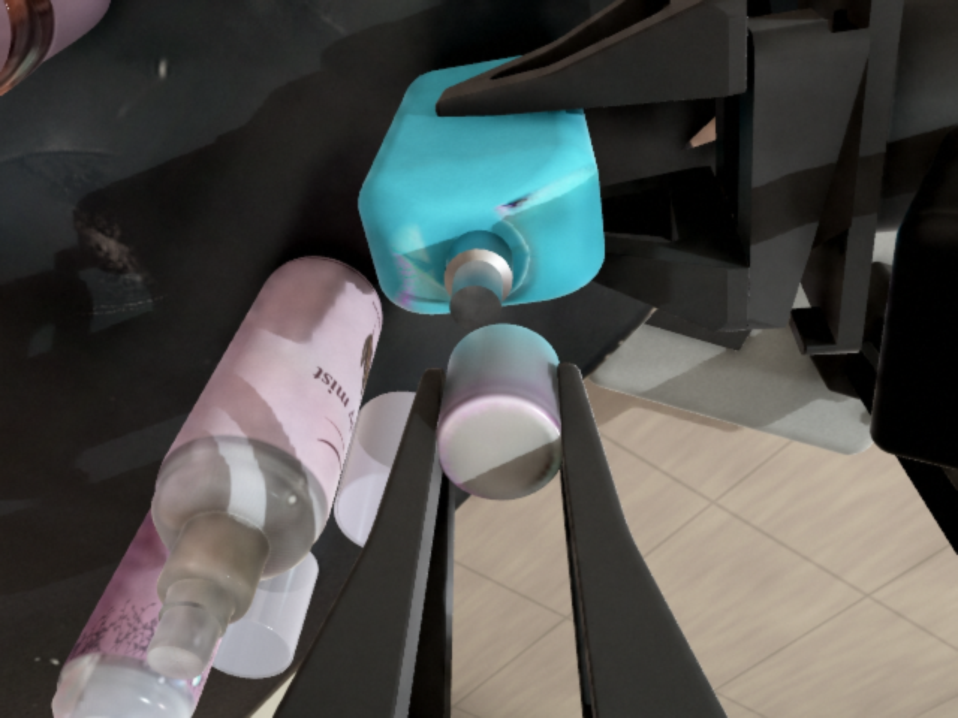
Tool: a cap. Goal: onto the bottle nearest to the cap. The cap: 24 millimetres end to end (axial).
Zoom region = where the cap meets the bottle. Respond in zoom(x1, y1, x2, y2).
zoom(350, 270, 620, 540)
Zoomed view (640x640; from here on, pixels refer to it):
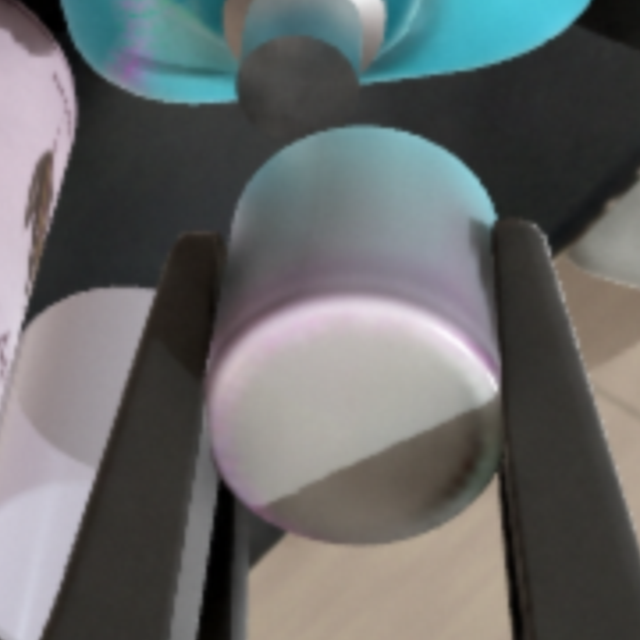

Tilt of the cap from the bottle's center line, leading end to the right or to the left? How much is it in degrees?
Right, 1°

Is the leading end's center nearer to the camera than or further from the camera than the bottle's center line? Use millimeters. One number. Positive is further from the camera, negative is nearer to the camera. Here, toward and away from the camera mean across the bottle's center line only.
8.6

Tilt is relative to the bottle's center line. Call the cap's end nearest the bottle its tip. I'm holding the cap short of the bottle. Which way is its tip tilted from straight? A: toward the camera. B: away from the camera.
B

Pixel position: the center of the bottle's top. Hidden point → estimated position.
(297, 89)

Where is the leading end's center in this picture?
(365, 245)

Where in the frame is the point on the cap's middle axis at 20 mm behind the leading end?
(355, 394)

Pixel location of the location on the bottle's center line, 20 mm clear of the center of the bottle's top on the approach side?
(284, 232)

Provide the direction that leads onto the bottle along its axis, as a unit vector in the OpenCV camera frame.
[0.04, -0.56, 0.82]

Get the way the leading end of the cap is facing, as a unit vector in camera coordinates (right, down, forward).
[0.06, -0.50, 0.87]

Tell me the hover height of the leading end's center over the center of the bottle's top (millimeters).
8.9 mm

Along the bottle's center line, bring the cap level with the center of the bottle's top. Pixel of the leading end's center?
(366, 183)

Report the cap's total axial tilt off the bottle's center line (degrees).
5°
